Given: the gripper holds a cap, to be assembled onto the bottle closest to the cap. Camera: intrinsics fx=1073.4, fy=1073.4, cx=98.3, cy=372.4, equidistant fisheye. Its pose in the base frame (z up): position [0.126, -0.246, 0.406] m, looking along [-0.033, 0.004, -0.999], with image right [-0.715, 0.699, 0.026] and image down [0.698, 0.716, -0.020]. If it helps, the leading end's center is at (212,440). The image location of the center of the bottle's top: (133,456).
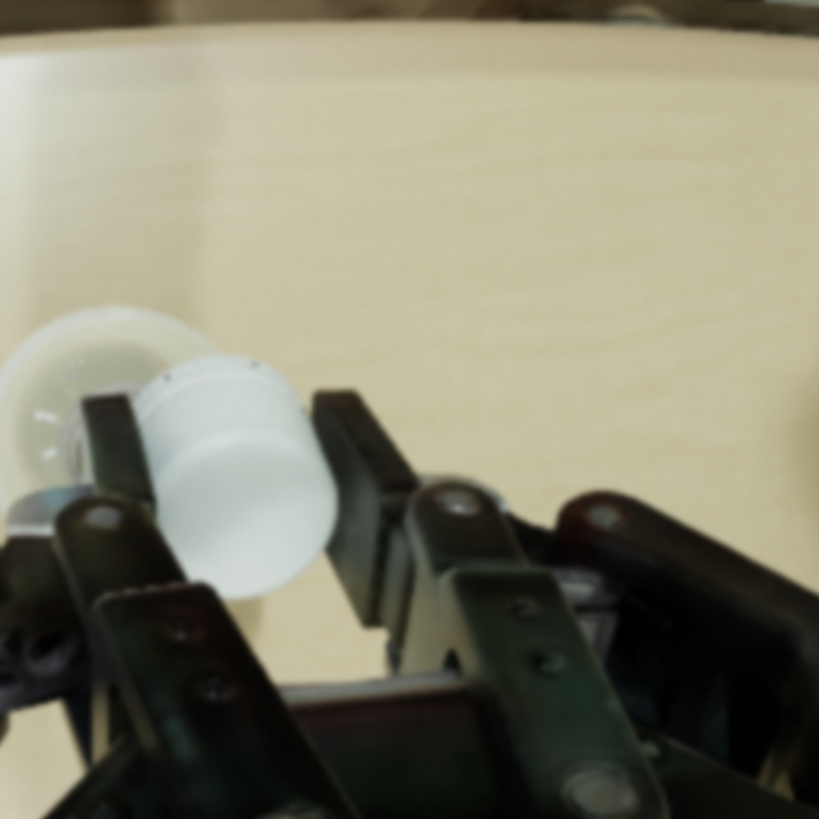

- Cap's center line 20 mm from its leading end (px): (234,506)
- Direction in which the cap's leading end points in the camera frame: [-0.07, -0.43, 0.90]
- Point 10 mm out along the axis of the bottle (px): (136,459)

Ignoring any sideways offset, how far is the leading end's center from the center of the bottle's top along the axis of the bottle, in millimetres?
Unclear when looking along the axis: about 8 to 29 mm. A look from the side would settle it.
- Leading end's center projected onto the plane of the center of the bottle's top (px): (194,434)

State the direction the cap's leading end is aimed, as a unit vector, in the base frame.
[-0.28, -0.35, -0.89]

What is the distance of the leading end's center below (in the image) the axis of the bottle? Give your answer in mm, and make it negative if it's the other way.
-4.1

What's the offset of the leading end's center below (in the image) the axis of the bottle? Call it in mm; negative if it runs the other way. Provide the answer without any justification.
-4.1

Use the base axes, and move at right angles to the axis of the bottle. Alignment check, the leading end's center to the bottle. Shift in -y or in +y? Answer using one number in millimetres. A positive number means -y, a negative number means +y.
5.1

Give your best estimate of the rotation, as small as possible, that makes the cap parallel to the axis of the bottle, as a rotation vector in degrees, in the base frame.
[21, -17, 0]

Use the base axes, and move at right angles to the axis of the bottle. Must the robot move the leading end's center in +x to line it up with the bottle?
Yes

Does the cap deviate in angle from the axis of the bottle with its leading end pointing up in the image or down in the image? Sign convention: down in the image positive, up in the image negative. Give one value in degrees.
-26.4

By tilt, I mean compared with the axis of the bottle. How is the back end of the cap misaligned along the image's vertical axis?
Tilted down
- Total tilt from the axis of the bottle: 26.6 degrees
